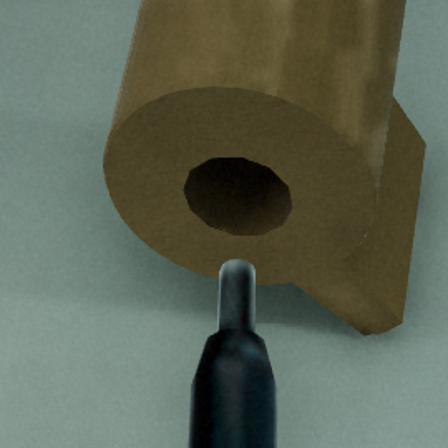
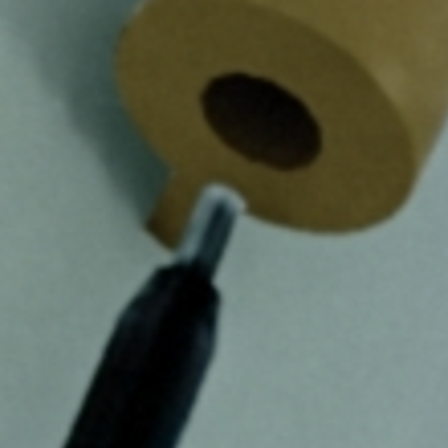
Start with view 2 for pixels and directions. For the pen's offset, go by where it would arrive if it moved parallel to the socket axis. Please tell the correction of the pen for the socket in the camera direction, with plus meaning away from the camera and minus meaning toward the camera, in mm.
-1.7 mm
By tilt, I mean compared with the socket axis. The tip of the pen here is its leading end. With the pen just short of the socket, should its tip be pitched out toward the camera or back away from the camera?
Back away from the camera
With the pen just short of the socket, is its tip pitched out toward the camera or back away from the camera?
Out toward the camera
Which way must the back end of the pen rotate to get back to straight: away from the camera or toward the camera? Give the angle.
Toward the camera, 4°
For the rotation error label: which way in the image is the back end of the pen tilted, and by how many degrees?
Right, 8°
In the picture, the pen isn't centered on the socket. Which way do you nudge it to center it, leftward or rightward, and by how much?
Leftward, 0.6 mm
